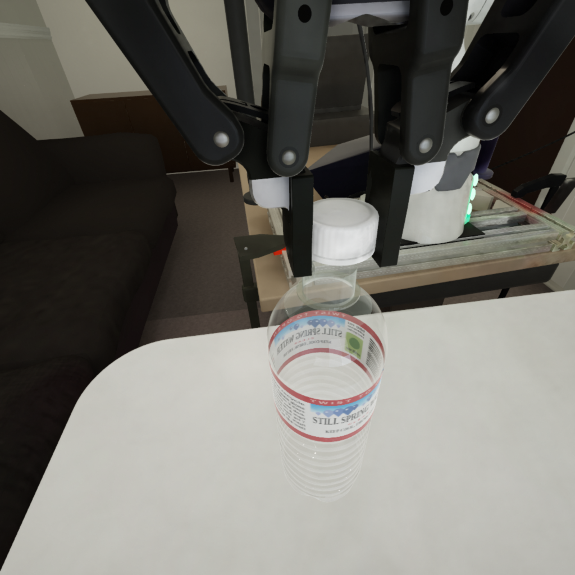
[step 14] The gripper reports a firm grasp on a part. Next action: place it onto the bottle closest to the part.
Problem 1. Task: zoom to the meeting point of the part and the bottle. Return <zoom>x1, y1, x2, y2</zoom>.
<zoom>240, 150, 430, 340</zoom>
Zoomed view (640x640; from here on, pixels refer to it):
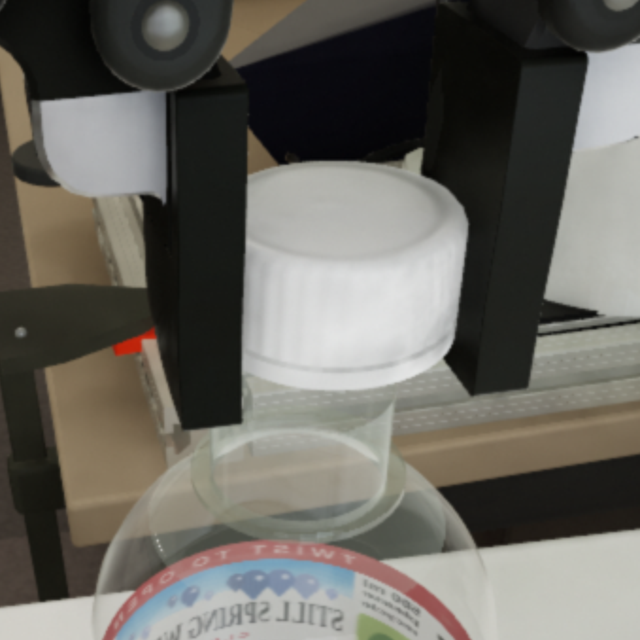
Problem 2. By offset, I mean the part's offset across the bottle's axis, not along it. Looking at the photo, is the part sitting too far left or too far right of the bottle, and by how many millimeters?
Too far right, 3.1 mm
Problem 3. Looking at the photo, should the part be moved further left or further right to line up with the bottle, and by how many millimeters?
Further left, 3.1 mm
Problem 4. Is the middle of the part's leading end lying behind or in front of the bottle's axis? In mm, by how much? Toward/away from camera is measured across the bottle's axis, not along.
6.8 mm in front
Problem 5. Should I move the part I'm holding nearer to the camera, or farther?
I should move it farther.
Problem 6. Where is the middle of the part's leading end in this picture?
[329, 323]
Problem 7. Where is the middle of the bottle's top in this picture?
[297, 464]
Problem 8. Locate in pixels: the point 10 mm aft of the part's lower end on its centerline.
[335, 245]
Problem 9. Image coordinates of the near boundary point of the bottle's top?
[292, 535]
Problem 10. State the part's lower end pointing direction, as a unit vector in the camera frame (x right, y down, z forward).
[0.04, 0.78, 0.62]
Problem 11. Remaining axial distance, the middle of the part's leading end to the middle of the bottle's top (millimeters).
26.4 mm
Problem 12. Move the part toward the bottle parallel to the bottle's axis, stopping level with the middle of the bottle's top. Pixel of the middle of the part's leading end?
[319, 496]
